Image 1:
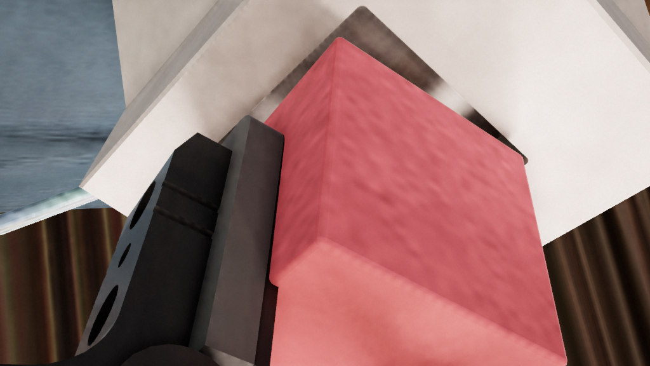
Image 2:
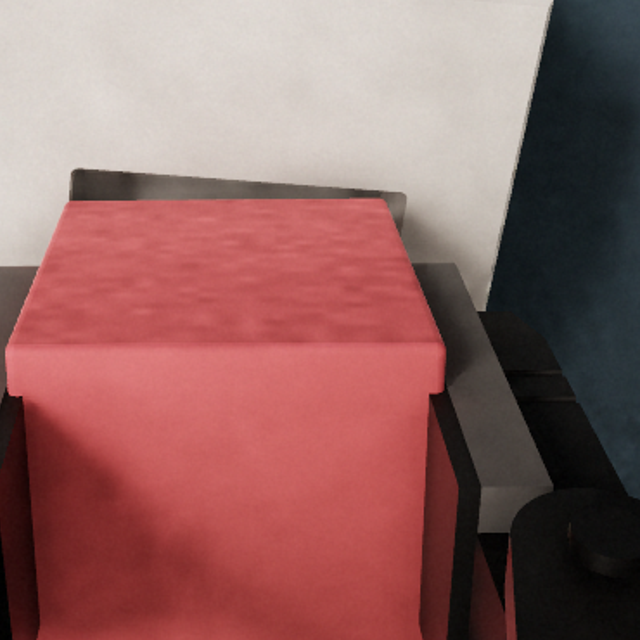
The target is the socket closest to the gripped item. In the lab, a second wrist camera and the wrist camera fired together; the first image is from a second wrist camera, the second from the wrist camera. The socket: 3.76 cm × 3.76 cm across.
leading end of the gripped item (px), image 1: (362, 167)
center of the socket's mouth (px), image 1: (363, 158)
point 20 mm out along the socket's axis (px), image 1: (357, 246)
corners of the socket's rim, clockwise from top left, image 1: (204, 155), (362, 3), (530, 161), (364, 269)
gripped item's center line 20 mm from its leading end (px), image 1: (358, 268)
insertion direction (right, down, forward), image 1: [0.09, -0.64, 0.76]
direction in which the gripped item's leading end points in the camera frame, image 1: [0.07, -0.71, 0.70]
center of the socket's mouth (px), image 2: (223, 329)
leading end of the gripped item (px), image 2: (226, 343)
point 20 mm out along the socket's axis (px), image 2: (237, 431)
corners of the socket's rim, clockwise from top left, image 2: (70, 167), (408, 192), (357, 470), (52, 454)
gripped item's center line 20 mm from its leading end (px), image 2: (226, 438)
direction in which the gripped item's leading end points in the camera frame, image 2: [0.02, -0.30, 0.96]
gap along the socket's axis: 3 mm
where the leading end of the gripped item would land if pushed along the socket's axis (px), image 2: (224, 330)
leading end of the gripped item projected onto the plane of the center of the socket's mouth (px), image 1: (363, 157)
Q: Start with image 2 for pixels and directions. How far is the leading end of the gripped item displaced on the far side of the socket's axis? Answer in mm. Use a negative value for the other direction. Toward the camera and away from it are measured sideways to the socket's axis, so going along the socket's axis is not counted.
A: 0
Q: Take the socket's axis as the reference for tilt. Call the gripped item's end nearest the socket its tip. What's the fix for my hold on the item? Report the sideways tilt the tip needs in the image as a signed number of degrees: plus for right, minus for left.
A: -4°
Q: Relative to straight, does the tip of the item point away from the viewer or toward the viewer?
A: away
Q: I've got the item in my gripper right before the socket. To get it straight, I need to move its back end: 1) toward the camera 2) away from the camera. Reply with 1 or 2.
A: 2
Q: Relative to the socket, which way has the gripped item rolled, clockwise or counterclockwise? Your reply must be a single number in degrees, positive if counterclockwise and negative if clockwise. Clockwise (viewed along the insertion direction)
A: 7
